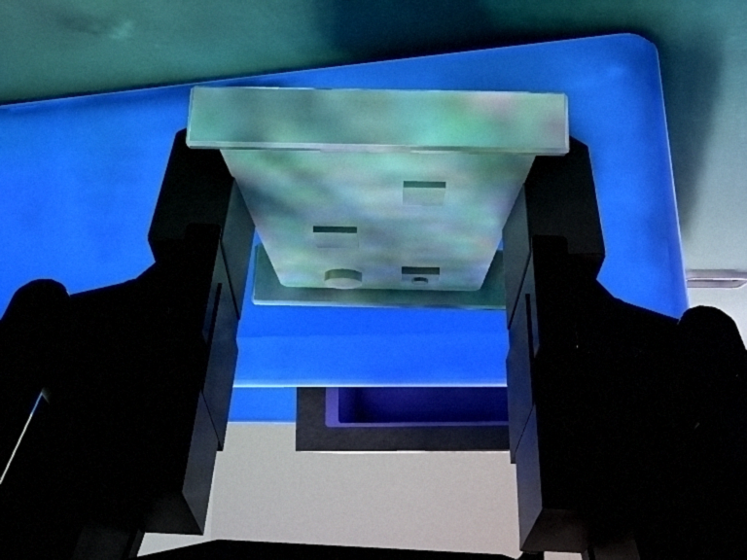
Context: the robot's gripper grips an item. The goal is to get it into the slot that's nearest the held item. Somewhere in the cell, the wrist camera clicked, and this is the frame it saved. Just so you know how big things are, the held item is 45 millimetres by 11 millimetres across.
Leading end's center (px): (380, 277)
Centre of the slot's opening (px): (441, 391)
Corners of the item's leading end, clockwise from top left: (256, 245), (508, 251), (508, 311), (252, 305)
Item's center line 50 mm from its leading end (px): (378, 166)
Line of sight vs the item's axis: 15.5°
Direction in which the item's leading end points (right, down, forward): [0.01, 0.27, 0.96]
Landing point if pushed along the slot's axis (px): (431, 316)
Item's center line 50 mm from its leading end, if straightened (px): (267, 192)

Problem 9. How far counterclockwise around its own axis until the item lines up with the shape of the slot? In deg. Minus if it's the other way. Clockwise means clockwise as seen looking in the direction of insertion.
1.0

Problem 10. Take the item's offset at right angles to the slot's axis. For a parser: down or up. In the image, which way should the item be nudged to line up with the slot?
down

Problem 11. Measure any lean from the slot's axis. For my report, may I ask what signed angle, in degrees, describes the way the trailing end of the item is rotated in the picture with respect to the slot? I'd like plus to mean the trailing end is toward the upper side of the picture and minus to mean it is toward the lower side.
+2.9°

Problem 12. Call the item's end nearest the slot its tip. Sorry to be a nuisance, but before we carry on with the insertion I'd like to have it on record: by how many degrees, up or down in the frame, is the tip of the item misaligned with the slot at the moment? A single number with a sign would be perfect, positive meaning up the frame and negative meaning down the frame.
-2.9°

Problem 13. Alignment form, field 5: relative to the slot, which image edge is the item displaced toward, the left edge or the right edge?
Left edge

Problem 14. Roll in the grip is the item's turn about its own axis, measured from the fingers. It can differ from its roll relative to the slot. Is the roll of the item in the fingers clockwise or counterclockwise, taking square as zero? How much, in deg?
Counterclockwise, 0.9°

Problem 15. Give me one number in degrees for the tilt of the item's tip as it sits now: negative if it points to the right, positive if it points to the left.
+15.7°

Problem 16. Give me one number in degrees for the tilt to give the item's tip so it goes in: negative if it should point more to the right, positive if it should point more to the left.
-15.7°
